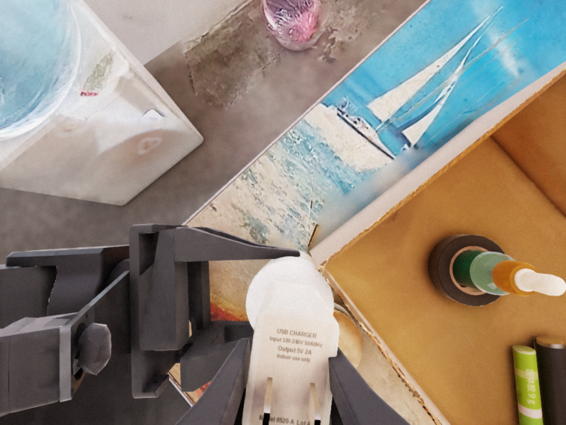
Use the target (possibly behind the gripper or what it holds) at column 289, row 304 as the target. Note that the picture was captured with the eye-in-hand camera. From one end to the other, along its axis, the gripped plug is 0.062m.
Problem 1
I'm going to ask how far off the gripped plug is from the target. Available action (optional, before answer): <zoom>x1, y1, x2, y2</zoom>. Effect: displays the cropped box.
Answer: <zoom>210, 175, 460, 425</zoom>
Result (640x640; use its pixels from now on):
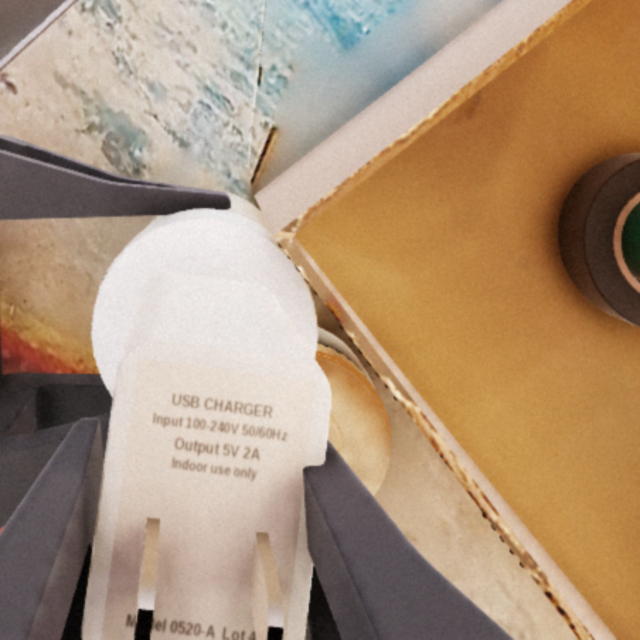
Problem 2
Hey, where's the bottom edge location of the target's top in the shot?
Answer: (203, 449)
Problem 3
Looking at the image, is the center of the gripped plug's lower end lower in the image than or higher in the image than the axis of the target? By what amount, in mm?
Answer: Lower, 2 mm
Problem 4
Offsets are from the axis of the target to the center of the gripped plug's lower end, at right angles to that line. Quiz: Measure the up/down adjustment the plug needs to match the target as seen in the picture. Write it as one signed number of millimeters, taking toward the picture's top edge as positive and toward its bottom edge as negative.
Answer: +2 mm
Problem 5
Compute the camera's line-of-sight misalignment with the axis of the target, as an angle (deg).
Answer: 14°
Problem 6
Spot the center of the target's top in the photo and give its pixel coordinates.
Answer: (203, 332)
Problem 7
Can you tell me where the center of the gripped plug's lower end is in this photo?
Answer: (198, 383)
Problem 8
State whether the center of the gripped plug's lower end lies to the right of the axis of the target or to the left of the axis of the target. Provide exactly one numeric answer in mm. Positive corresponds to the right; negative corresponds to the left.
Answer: 0
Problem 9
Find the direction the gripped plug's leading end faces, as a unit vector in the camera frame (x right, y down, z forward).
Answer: [-0.01, 0.08, 1.00]
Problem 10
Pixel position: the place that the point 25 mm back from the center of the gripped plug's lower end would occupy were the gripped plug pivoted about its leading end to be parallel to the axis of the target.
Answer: (193, 439)
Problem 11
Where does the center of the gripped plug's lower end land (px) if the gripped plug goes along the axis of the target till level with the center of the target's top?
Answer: (202, 342)
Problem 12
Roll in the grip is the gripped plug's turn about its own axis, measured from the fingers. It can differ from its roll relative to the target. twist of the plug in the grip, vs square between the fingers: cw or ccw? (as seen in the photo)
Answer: cw
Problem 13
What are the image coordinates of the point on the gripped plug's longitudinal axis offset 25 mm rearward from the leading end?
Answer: (202, 438)
